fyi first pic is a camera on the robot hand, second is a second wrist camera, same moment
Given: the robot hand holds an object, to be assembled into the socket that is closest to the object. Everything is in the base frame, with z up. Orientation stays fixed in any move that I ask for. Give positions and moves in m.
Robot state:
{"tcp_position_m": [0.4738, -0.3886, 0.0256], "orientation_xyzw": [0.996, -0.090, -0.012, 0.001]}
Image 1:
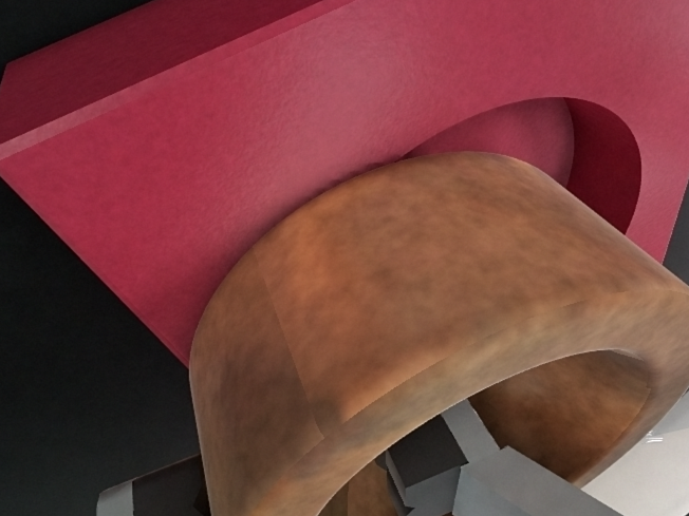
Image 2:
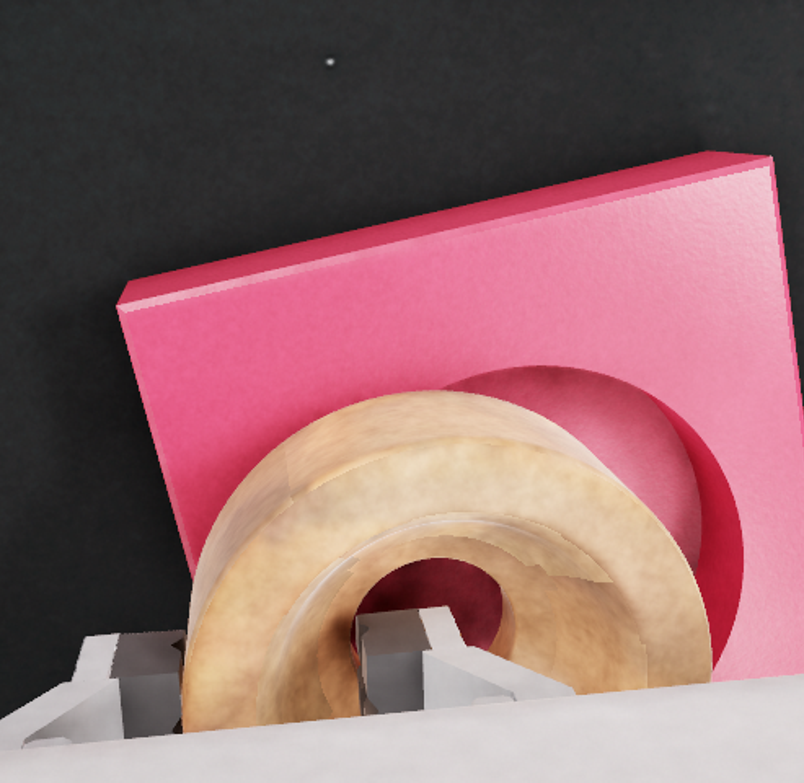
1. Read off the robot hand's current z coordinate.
0.0256 m
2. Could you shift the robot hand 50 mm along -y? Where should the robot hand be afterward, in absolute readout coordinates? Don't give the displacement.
[0.4738, -0.4386, 0.0256]
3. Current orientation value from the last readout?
[0.996, -0.090, -0.012, 0.001]
